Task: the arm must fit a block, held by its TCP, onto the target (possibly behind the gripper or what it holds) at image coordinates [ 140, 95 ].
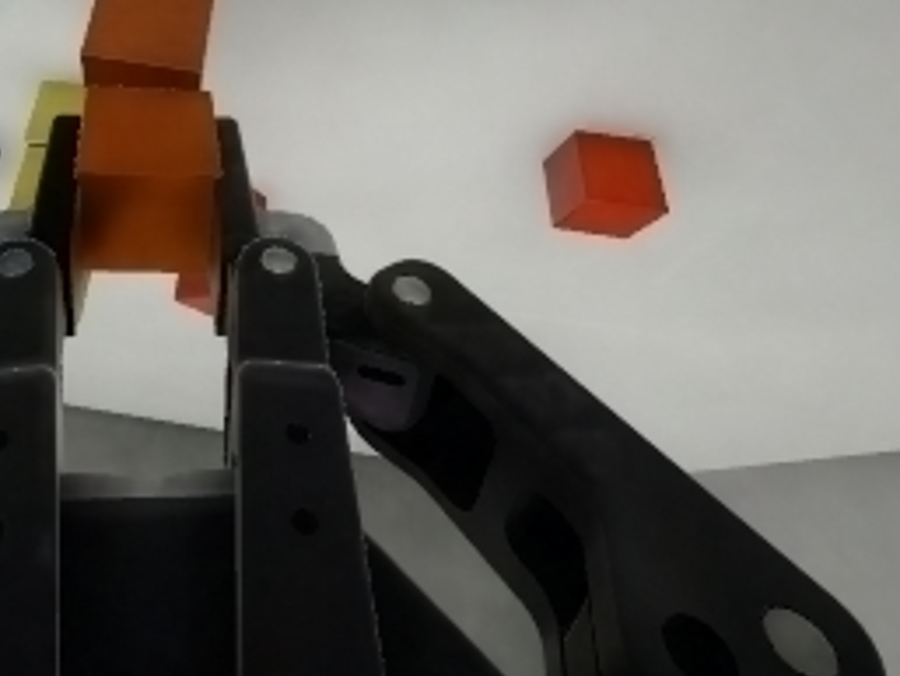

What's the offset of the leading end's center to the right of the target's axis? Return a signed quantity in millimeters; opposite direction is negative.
2.9

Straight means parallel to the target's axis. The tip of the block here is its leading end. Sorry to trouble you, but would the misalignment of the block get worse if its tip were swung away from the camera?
Yes

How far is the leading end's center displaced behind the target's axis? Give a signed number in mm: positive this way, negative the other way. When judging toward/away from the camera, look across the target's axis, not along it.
-0.5

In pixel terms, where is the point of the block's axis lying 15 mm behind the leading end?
(145, 185)

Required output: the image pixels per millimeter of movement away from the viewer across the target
2.2

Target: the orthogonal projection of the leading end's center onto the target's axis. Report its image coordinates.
(132, 133)

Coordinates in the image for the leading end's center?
(146, 135)

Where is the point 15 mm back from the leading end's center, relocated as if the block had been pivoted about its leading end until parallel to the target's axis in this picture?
(133, 202)

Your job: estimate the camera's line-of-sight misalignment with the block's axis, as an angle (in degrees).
40.3

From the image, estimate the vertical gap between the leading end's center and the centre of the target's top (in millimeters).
9.4
